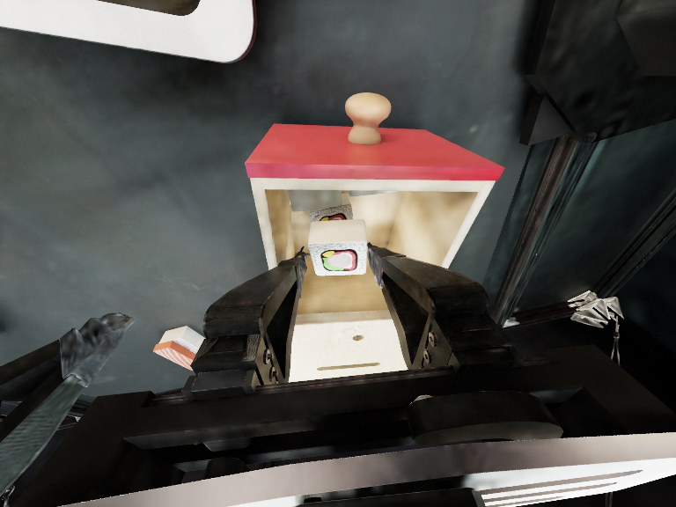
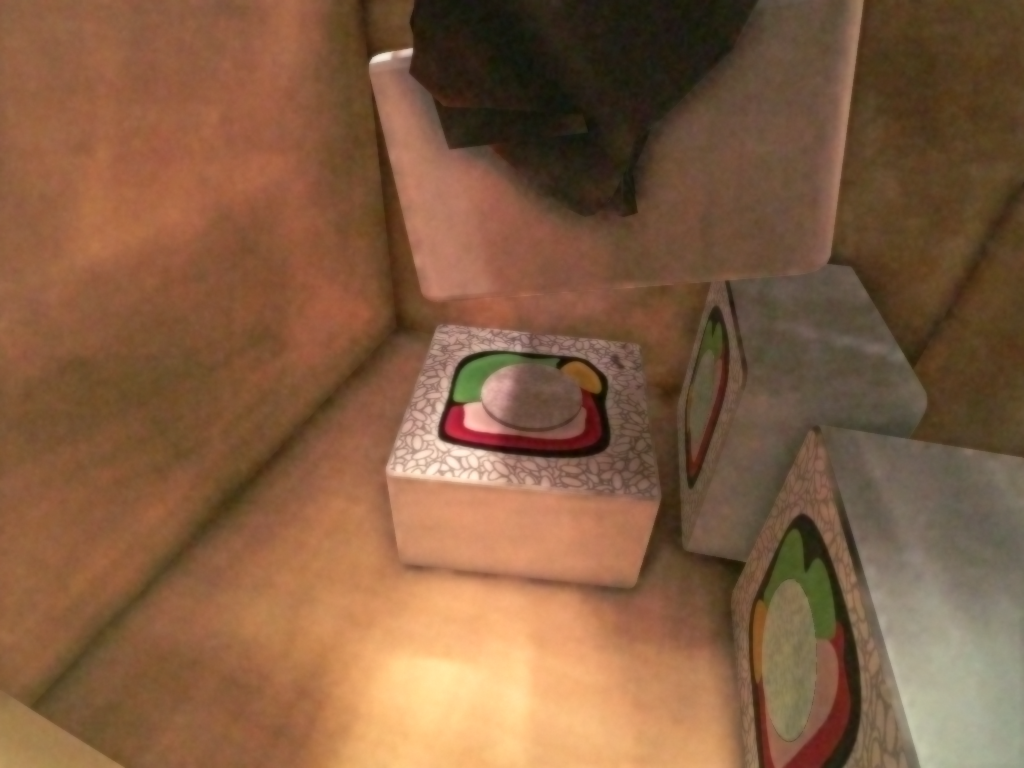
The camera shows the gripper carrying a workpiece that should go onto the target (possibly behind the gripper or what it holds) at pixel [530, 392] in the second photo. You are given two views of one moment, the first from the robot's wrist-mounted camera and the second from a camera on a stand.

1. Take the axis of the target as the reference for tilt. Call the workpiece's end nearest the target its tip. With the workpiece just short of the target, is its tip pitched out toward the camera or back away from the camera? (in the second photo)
Out toward the camera

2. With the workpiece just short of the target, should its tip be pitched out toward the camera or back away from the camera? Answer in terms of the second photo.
Back away from the camera

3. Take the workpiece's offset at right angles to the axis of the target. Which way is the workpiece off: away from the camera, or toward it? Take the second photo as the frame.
toward

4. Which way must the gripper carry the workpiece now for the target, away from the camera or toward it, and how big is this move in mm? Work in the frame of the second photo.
Away from the camera, 3.4 mm.

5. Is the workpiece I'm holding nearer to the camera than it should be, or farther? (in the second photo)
It's nearer than it should be.

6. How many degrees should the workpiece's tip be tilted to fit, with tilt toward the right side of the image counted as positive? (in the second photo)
-12°

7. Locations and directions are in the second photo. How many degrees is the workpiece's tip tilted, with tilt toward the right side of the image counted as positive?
12°

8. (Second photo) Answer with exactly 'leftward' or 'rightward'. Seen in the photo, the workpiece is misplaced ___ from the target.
rightward
